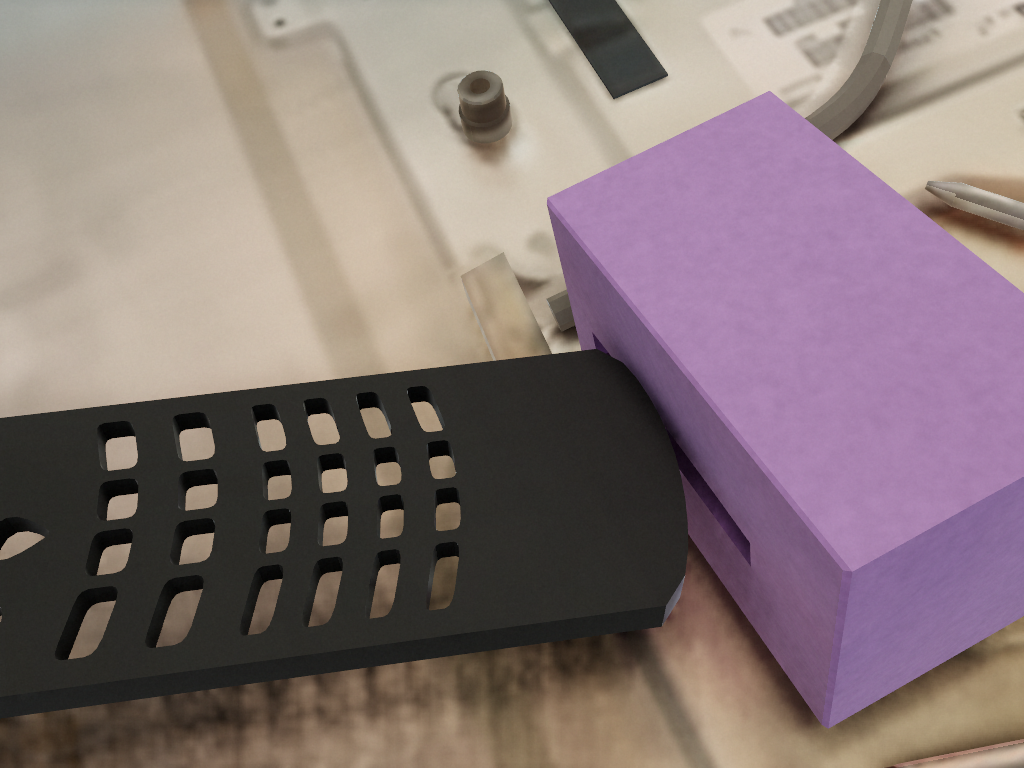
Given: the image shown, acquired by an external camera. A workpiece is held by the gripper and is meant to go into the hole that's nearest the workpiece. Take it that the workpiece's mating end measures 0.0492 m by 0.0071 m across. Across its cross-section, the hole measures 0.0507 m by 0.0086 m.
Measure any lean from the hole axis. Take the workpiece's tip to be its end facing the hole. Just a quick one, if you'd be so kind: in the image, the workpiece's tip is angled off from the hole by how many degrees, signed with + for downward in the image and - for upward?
+20°

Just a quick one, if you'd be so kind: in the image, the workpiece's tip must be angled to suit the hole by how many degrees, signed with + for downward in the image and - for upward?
-20°

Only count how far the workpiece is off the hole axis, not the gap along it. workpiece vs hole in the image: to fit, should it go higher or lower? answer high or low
high

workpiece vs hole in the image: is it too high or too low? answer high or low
low
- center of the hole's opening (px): (664, 438)
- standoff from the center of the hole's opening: 3 mm

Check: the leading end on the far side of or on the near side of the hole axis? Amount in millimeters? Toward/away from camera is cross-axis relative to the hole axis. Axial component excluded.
near side, 10 mm

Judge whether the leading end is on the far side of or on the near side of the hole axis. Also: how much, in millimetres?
near side, 10 mm

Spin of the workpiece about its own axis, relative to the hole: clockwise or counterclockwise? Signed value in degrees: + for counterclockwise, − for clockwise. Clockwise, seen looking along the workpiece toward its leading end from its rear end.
0
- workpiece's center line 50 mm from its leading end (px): (355, 507)
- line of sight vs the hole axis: 77 degrees
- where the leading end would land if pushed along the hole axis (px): (691, 457)
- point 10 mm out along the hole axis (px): (613, 465)
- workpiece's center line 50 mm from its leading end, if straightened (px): (387, 617)
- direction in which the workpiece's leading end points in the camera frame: [0.99, -0.12, 0.08]
